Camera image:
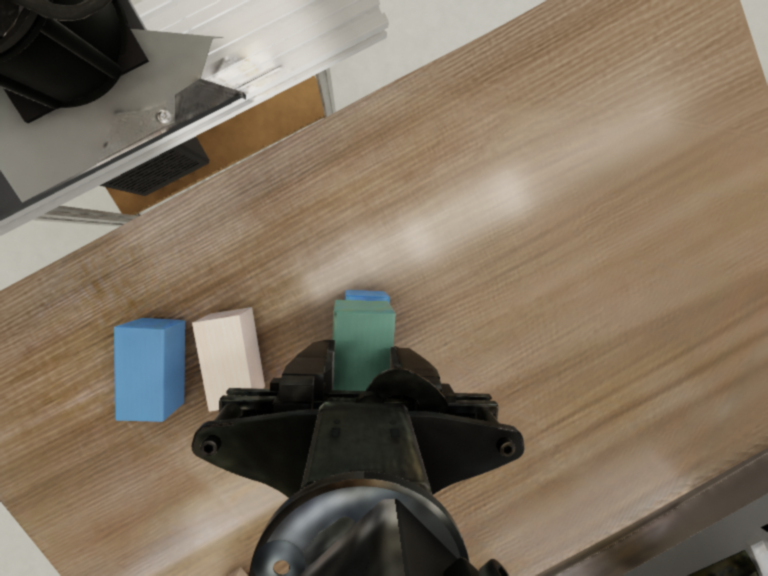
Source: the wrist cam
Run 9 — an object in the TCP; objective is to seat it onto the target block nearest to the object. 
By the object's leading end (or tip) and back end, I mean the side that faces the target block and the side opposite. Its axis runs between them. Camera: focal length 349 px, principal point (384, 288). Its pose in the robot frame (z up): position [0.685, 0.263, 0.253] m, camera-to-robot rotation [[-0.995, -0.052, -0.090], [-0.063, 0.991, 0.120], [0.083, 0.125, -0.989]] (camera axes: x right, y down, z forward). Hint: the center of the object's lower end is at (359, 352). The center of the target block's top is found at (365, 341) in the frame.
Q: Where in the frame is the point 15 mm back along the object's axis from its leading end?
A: (359, 362)
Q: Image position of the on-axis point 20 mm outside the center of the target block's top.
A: (366, 350)
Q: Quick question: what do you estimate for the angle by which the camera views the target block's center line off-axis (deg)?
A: 16
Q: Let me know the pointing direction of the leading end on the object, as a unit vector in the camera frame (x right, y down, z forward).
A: [-0.09, -0.16, 0.98]
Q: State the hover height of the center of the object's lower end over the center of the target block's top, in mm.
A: 27.9
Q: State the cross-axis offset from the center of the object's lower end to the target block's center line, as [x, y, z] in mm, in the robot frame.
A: [-4.4, 1.2, 0.0]
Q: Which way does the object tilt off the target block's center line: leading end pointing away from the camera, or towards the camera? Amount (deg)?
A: 2° towards
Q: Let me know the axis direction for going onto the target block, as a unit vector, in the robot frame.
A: [0.00, 0.00, -1.00]
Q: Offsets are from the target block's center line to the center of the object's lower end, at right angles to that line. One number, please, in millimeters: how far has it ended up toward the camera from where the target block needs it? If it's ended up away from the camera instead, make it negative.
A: +1.8 mm
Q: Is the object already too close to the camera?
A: Yes
